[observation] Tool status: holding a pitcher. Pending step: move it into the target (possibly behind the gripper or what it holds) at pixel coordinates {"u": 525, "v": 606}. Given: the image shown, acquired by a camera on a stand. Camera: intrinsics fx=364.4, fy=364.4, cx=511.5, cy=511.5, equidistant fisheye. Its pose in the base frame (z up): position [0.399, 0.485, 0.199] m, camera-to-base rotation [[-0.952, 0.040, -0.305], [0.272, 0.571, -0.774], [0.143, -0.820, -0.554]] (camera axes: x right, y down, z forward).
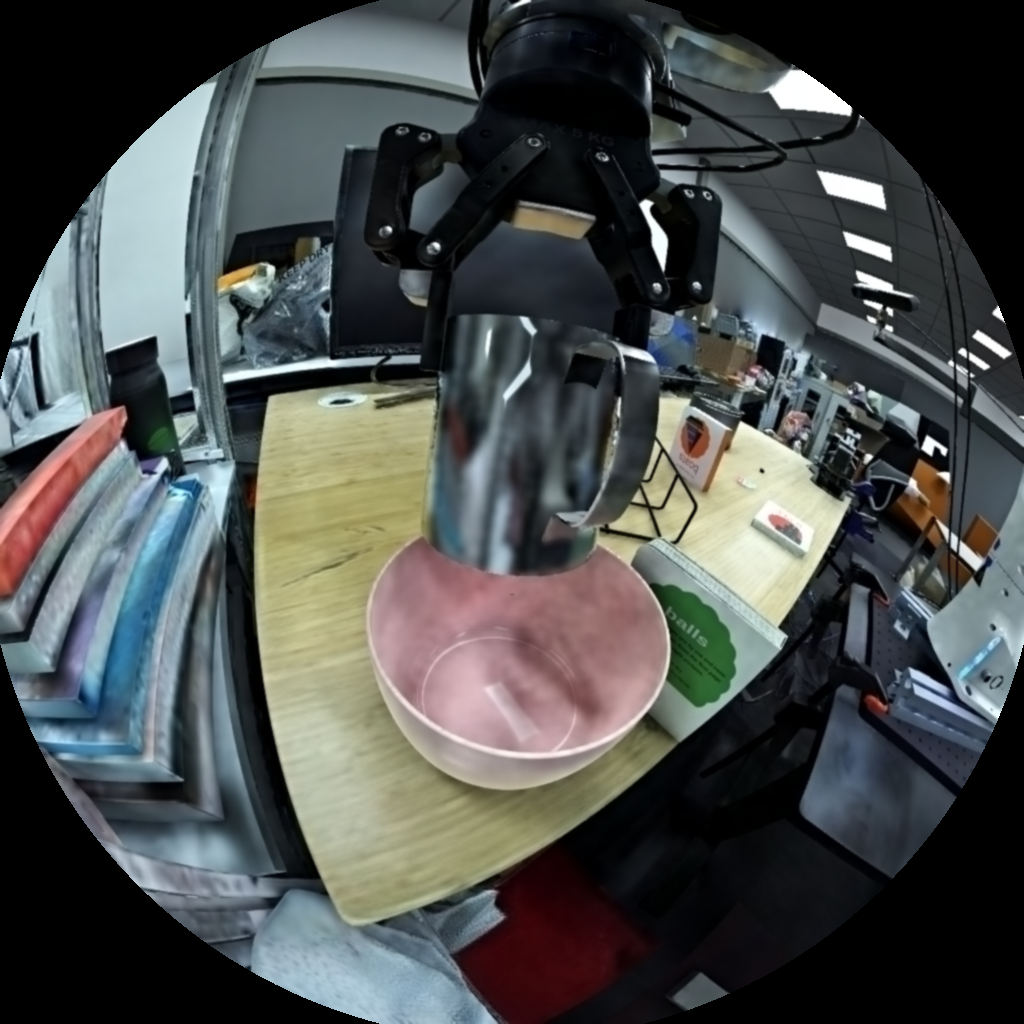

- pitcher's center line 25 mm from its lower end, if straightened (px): (517, 478)
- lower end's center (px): (509, 528)
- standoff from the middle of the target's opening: 15 mm
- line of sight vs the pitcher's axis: 65°
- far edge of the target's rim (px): (539, 521)
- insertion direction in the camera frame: [-0.14, 0.82, 0.55]
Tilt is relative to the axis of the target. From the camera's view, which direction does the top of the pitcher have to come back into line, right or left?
Right
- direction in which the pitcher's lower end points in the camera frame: [-0.13, 0.92, 0.38]
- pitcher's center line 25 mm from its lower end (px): (516, 473)
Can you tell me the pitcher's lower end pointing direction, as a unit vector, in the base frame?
[0.04, 0.19, -0.98]
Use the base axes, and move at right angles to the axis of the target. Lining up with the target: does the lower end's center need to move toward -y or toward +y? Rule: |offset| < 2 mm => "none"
+y
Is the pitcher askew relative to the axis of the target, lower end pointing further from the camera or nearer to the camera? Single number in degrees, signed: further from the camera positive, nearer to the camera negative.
-11
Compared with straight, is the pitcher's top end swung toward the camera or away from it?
The top end is swung away from the camera.
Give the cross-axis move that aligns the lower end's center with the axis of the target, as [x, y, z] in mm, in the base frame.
[0.0, 32.4, 0.0]
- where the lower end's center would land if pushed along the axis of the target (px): (504, 553)
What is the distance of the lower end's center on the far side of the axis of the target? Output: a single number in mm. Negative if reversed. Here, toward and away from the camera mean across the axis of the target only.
29
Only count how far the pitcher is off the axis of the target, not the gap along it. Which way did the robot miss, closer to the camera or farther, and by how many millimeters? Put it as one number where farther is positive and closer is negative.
+29 mm
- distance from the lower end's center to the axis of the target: 32 mm
